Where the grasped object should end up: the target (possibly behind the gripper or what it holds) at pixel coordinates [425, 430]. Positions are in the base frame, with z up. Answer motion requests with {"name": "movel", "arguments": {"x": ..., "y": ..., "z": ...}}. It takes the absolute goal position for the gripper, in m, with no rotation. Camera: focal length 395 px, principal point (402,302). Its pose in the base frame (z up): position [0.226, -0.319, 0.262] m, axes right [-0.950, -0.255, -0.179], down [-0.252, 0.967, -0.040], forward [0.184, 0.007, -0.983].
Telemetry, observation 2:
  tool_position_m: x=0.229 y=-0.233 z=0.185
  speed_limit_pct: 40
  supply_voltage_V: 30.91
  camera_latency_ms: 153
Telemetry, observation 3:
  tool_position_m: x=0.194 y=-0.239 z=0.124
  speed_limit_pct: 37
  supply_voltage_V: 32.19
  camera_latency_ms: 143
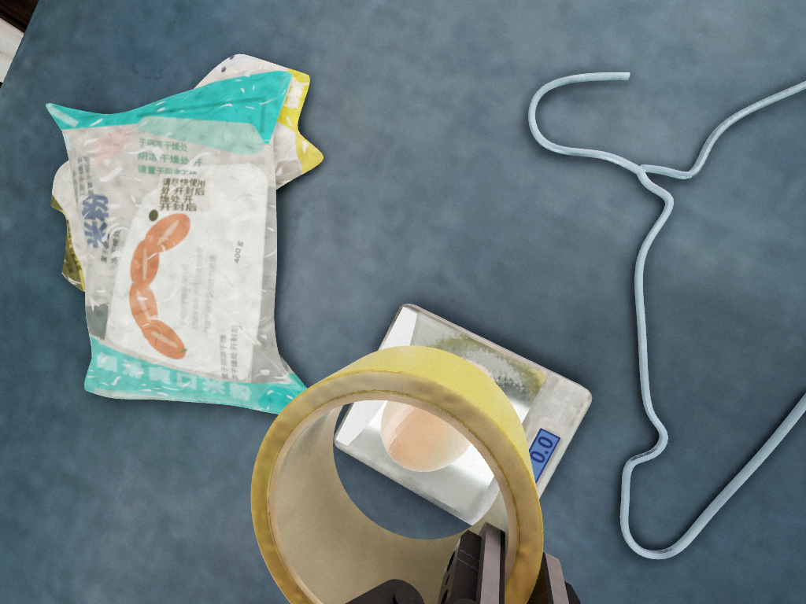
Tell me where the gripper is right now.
x=0.194 y=-0.239 z=0.124

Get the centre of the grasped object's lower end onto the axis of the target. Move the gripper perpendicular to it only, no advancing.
{"name": "movel", "arguments": {"x": 0.192, "y": -0.248, "z": 0.124}}

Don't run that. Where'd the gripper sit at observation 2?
x=0.229 y=-0.233 z=0.185

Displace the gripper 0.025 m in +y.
{"name": "movel", "arguments": {"x": 0.194, "y": -0.214, "z": 0.124}}
